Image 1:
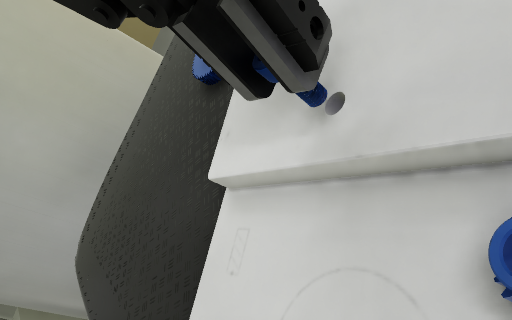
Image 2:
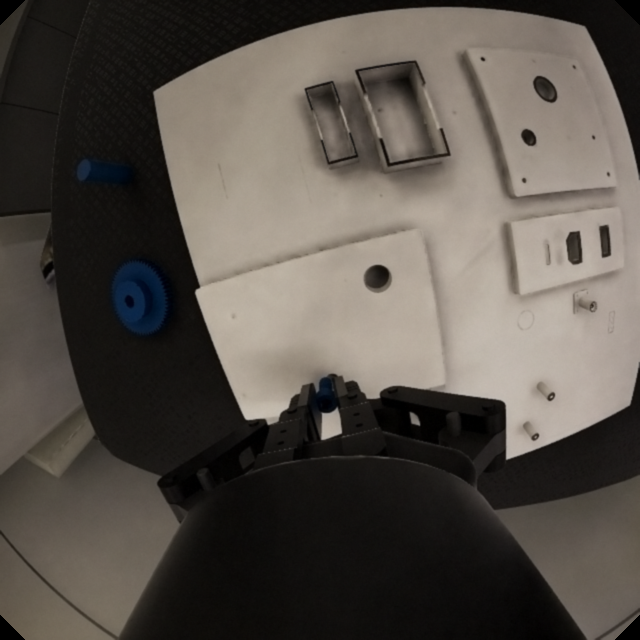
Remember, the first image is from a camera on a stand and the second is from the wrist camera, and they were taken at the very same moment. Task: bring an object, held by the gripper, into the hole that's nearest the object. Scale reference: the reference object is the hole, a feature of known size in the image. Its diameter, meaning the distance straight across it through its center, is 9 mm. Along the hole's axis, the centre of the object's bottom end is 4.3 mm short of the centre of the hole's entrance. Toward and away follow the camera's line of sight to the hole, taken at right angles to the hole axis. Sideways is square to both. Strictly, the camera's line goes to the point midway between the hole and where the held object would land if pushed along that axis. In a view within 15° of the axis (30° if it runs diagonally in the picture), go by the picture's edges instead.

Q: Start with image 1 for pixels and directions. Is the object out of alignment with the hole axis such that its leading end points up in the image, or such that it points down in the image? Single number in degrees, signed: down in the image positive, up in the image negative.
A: 4
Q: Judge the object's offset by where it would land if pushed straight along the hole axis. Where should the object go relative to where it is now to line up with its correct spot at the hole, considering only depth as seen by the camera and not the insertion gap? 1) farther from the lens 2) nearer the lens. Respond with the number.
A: 2
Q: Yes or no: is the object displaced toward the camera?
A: No
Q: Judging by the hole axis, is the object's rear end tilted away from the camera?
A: no
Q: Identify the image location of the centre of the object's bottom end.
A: (318, 97)
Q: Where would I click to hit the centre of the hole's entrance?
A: (334, 103)
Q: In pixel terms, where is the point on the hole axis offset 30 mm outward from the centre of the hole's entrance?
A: (271, 59)
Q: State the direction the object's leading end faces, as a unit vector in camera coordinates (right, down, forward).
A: [0.67, 0.40, 0.63]
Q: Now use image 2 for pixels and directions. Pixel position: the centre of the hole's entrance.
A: (332, 379)
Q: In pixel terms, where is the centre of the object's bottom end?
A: (325, 382)
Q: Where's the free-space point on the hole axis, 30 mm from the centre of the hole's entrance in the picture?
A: (328, 404)
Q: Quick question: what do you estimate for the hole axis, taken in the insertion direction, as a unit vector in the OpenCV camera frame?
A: [0.11, -0.30, 0.95]
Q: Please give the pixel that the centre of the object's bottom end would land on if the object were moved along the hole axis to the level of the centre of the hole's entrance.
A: (326, 379)
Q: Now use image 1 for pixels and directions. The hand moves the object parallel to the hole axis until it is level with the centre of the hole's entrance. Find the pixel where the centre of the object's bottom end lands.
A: (326, 103)
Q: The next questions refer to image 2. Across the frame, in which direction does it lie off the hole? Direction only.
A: left
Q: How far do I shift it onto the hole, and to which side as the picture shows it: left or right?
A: 4.2 mm to the right
